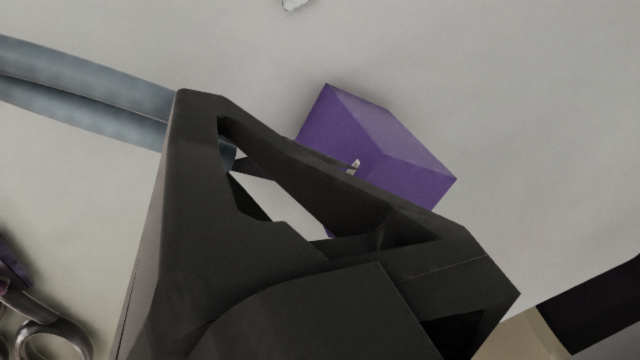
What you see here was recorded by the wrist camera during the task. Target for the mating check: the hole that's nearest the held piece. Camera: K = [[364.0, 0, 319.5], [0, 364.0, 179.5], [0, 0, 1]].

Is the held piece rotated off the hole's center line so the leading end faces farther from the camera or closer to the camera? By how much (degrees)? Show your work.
Leading end at (348, 183)
50 mm back along its center line: (212, 137)
If it were straight, that would be at (214, 147)
The difference has a component of 4.9 px farther from the camera
At about 0.92 px/mm, that's 4.9 / 0.92 = 5.3 mm
Its back end leans asin(5.3 / 50) = 6° that way, so its leading end points closer to the camera
So: 6 degrees closer

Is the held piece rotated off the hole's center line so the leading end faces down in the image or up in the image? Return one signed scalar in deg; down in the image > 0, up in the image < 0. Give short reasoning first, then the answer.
Leading end at (348, 183)
50 mm back along its center line: (212, 137)
If it were straight, that would be at (214, 147)
The difference has a component of 9.3 px up in the image
At about 3.39 px/mm, that's 9.3 / 3.39 = 2.7 mm
Its back end leans asin(2.7 / 50) = 3° that way, so its leading end points down in the image
So: 3

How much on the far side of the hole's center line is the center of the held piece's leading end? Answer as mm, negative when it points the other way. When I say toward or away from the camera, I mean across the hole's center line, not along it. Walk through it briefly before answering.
Leading end at (348, 183), hole at (345, 180)
Gap along the axis ≈ 5.9 mm
Pushed straight in, it lands at (360, 186)
Its miss has a component of 16.7 px closer to the camera
Scale that way ≈ 1.59 px/mm
Offset = 16.7 / 1.59 = 10.5 mm
So: -10.5

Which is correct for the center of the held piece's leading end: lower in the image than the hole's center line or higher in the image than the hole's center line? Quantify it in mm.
0.6 mm lower

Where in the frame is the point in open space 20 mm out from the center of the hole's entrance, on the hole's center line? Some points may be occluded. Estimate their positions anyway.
(302, 169)

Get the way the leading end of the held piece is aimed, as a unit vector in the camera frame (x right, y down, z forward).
[0.85, 0.28, 0.44]

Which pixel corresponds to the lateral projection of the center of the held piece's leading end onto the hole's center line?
(333, 177)

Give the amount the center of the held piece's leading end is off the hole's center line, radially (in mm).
10.5

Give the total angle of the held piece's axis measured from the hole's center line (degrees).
7
